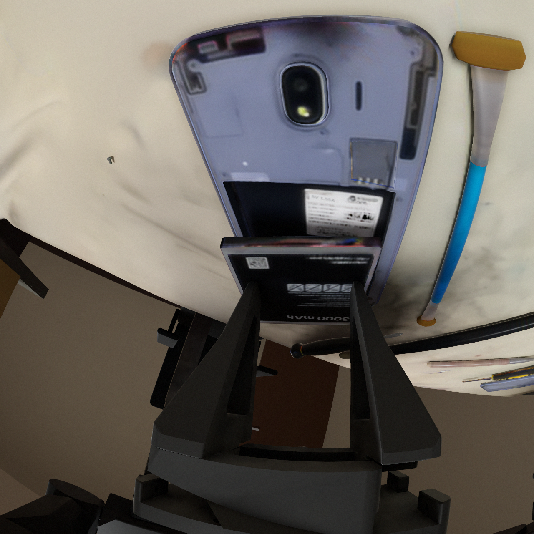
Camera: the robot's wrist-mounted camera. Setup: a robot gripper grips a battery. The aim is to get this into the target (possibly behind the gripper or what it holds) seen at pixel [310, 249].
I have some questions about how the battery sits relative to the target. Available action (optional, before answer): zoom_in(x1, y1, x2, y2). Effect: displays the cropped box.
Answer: zoom_in(170, 30, 500, 360)
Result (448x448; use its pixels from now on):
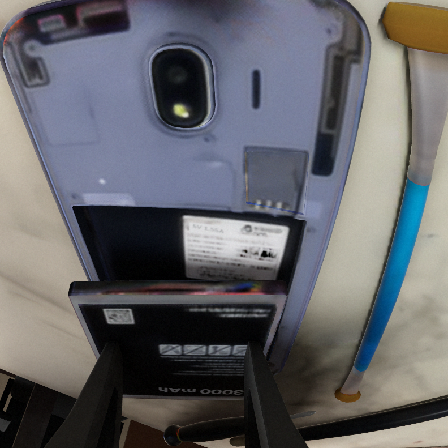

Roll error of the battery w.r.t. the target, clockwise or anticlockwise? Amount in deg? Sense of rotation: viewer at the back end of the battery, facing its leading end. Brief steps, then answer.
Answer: Across its leading end, its midline runs from [97, 347] to [264, 348]
Matched to the target, that would run from [98, 348] to [264, 347]
So it's rolled about 2° clockwise
=> Clockwise, 2°

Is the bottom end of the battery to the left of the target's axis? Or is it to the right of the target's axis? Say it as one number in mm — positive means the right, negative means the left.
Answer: -0.1

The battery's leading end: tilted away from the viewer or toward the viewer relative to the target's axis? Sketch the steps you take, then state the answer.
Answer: Leading end at [180, 348]
10 mm back along its center line: [179, 373]
If it were straight, that would be at [175, 372]
The difference has a component of 0.4 px toward the viewer
At about 1.13 px/mm, that's 0.4 / 1.13 = 0.4 mm
Its back end leans asin(0.4 / 10) = 2° that way, so its leading end points away from the viewer
=> Away

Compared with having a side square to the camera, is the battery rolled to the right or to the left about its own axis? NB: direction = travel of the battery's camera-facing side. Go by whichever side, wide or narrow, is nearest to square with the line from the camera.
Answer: Left

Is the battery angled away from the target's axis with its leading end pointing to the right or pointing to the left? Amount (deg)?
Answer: Left, 9°

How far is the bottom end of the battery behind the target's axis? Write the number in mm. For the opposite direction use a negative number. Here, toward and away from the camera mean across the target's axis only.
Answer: +16.3

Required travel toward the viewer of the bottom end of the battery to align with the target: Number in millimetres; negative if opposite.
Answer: +16.3

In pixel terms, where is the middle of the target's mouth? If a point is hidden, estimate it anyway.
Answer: [191, 297]

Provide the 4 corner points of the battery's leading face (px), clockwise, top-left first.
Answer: [69, 280], [286, 279], [249, 390], [115, 388]

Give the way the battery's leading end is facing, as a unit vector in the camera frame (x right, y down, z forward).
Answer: [0.09, -0.84, 0.54]

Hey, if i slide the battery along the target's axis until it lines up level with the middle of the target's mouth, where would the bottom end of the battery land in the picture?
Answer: [186, 321]

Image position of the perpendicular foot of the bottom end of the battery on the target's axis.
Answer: [185, 326]
